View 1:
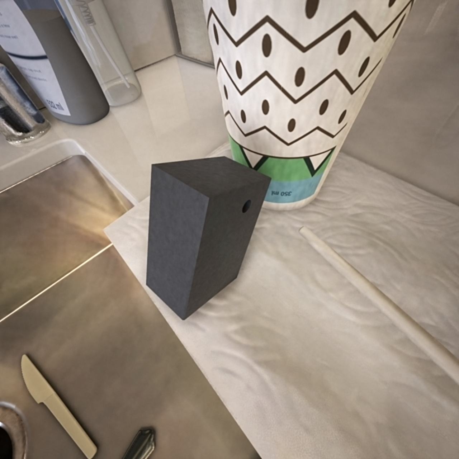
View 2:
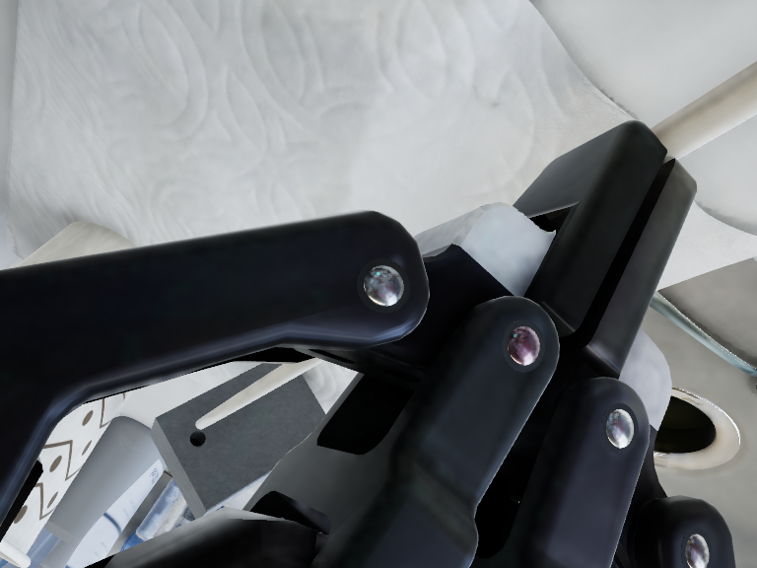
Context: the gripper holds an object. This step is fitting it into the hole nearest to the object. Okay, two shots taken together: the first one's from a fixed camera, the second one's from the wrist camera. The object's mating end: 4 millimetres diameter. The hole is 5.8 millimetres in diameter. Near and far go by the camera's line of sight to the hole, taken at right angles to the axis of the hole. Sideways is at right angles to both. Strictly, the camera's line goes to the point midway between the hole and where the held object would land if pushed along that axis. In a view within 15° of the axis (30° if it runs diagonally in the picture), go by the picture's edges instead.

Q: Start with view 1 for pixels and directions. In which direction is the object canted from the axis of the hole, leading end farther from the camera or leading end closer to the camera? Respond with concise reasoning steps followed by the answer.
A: If it were straight, the object would be seen about 80° from end-on
It's seen about 79° from end-on
Its rear end leans 80 - 79 = 1° closer to the camera, so its leading end points farther from the camera
Answer: farther
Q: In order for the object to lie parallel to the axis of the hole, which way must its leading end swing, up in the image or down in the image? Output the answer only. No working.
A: down
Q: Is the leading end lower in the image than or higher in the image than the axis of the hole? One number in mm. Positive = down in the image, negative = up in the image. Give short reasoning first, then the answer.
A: Leading end at (301, 228), hole at (246, 206)
Gap along the axis ≈ 22.7 mm
Pushed straight in, it lands at (249, 200)
Its miss has a component of 6.3 px up in the image
Scale that way ≈ 2.55 px/mm
Offset = 6.3 / 2.55 = 2.5 mm
Answer: -2.5
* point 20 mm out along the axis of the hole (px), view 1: (290, 231)
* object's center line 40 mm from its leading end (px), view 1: (407, 325)
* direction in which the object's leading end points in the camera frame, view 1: [-0.62, -0.68, 0.40]
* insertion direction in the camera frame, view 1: [-0.77, -0.49, 0.42]
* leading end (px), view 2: (199, 424)
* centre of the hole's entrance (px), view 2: (197, 438)
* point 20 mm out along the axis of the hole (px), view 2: (205, 425)
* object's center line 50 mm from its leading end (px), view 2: (264, 385)
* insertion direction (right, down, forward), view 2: [-0.37, 0.44, 0.82]
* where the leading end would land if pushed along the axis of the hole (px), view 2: (191, 440)
